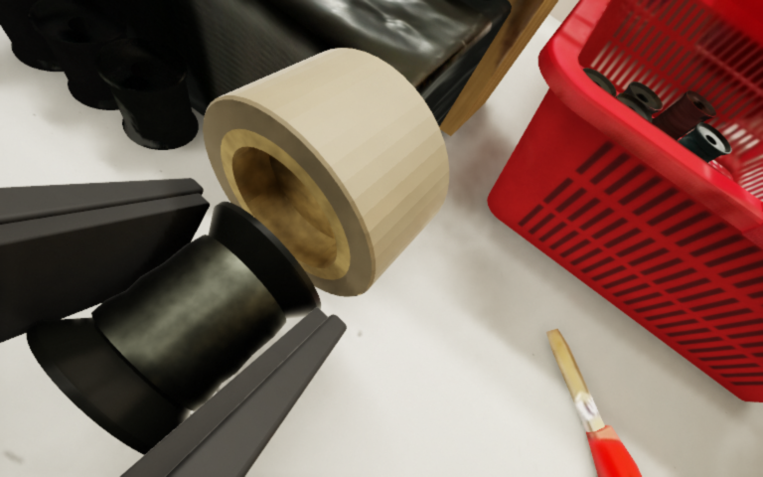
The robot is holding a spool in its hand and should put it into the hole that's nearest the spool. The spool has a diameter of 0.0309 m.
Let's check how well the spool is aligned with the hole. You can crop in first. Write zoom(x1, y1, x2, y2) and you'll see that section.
zoom(30, 0, 470, 440)
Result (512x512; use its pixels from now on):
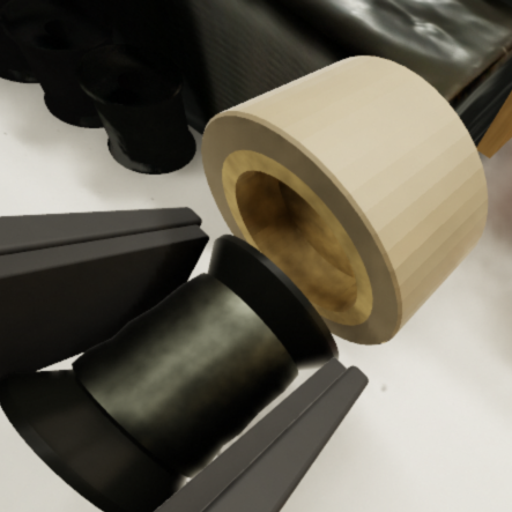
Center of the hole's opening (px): (294, 248)
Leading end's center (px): (278, 303)
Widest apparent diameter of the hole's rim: 174 px
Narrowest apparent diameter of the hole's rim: 69 px
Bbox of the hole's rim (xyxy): [235, 170, 357, 312]
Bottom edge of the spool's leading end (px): (331, 364)
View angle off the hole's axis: 67°
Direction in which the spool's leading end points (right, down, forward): [0.61, -0.61, 0.50]
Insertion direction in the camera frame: [0.59, -0.60, 0.54]
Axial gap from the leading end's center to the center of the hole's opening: 9 mm
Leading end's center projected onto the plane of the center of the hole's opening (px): (311, 276)

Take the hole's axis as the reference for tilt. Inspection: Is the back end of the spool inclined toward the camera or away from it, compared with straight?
The back end is inclined 3° away from the camera.

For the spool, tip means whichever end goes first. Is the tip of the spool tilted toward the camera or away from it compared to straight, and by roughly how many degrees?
Toward the camera, 3°

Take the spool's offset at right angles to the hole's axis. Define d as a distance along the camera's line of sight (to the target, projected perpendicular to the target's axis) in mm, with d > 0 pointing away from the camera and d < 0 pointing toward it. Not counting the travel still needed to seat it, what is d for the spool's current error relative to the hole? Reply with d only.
2

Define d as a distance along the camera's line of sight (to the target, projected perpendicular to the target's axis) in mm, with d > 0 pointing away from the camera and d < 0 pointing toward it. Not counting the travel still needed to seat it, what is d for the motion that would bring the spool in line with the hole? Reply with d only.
-2
